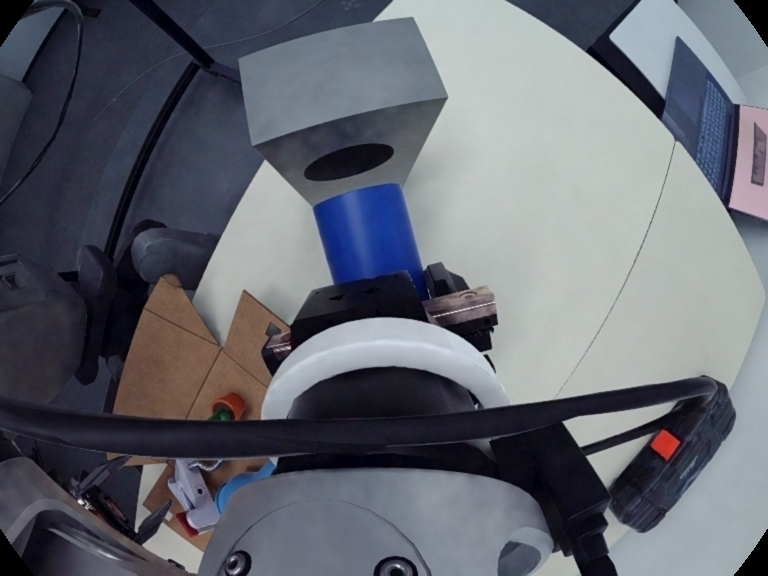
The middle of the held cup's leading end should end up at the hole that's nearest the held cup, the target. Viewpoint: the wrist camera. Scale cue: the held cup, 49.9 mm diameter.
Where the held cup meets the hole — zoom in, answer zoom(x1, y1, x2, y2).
zoom(250, 80, 480, 310)
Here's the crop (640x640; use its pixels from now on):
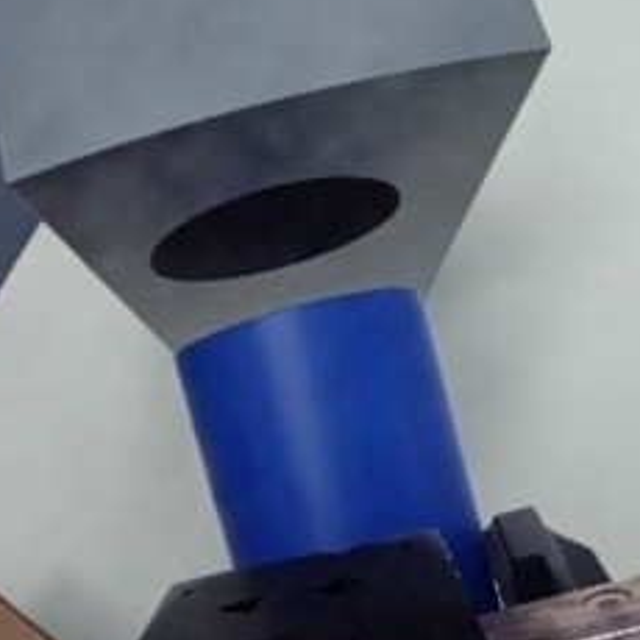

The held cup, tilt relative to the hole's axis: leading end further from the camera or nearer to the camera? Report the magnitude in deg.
nearer, 5°

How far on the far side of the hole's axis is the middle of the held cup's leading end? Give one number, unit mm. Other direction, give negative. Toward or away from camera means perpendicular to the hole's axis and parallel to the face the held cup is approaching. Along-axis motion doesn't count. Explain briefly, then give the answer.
Leading end at (297, 323), hole at (276, 233)
Gap along the axis ≈ 20.9 mm
Pushed straight in, it lands at (270, 227)
Its miss has a component of 7.0 px nearer to the camera
Scale that way ≈ 1.53 px/mm
Offset = 7.0 / 1.53 = 4.6 mm
=> -4.6

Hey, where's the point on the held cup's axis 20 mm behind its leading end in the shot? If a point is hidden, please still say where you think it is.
(323, 421)

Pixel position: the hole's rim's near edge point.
(263, 188)

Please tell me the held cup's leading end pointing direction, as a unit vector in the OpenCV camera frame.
[-0.25, -0.95, -0.18]
